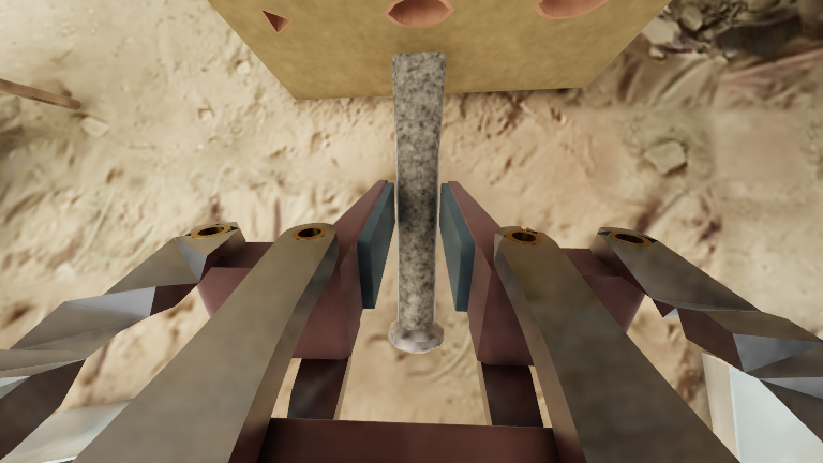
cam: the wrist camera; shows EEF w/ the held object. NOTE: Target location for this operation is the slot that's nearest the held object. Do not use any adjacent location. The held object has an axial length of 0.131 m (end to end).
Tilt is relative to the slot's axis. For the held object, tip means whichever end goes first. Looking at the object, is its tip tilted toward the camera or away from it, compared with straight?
toward
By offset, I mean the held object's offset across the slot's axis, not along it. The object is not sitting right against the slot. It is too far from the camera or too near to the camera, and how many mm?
Too far from the camera, by 4.0 mm.
